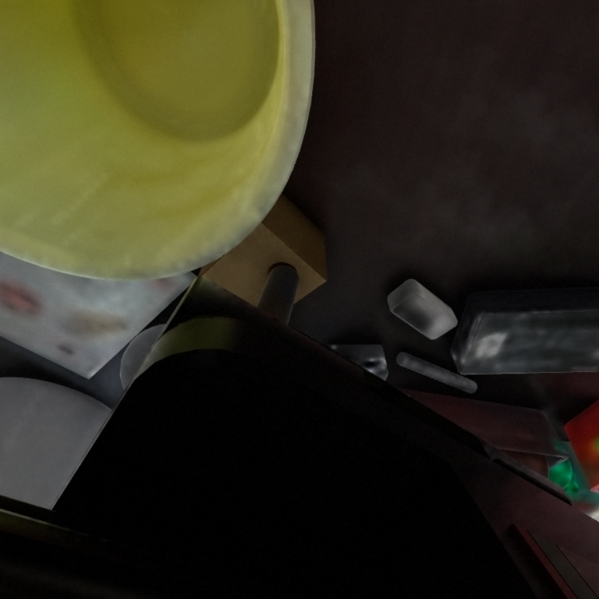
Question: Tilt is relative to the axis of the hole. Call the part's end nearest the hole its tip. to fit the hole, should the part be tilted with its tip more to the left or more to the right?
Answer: left
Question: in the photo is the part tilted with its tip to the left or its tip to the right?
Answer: right
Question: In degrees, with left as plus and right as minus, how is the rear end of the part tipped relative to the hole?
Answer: +8°
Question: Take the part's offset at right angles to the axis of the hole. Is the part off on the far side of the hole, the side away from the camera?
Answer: No
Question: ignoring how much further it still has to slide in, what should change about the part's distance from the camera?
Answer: make it farther
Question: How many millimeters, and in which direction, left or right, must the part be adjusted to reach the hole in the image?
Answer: 1.1 mm, left
